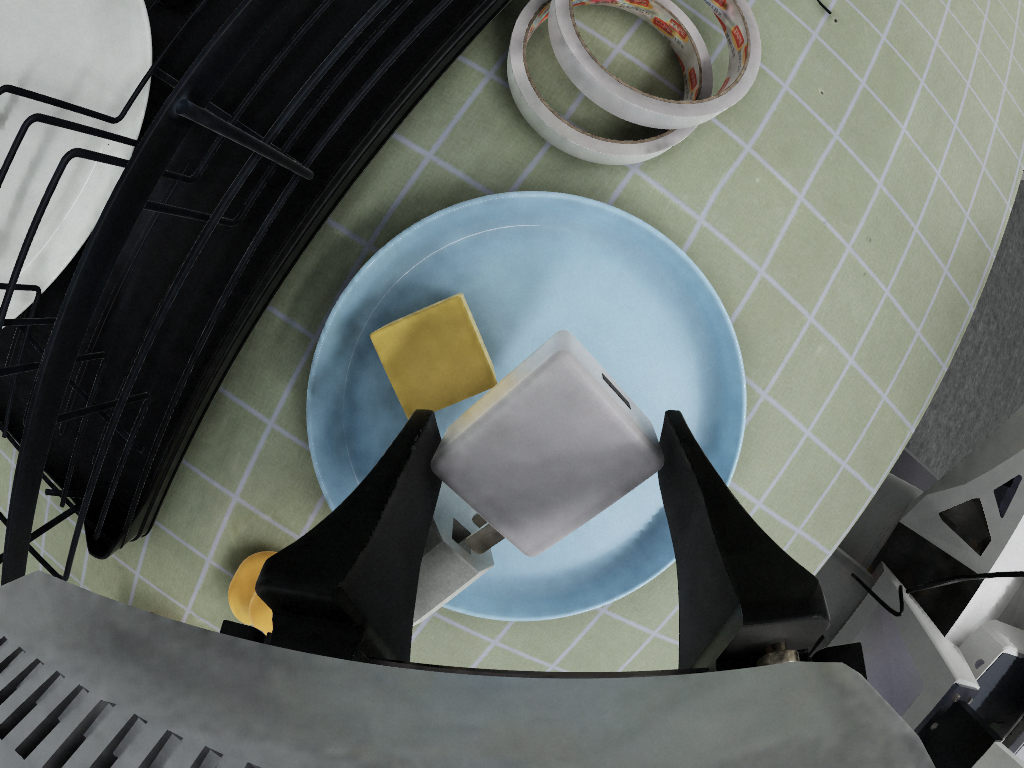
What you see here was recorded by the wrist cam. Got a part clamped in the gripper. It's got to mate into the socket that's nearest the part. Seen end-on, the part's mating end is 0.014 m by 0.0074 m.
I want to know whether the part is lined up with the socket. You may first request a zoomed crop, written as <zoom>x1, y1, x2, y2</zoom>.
<zoom>450, 390, 650, 590</zoom>
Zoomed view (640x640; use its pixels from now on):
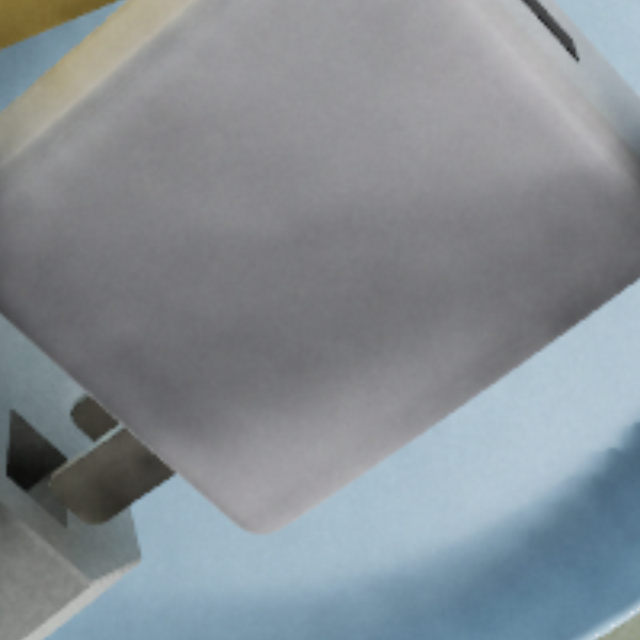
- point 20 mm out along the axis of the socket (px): (180,345)
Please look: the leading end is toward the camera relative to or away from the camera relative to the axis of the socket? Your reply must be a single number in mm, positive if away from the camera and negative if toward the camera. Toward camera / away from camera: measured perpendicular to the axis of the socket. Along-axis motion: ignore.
+1.8
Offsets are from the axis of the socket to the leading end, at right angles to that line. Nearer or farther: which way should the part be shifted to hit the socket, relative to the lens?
Nearer
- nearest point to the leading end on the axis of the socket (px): (56,450)
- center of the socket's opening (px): (38,466)
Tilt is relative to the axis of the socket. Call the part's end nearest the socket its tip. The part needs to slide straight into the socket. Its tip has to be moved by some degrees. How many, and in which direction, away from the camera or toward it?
13 degrees, toward the camera.
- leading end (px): (78,468)
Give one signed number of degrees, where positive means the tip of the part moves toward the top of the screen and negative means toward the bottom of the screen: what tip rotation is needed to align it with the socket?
-4
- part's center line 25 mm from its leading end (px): (256,339)
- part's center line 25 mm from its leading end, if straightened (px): (258,315)
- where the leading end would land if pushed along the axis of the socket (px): (60,483)
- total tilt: 13°
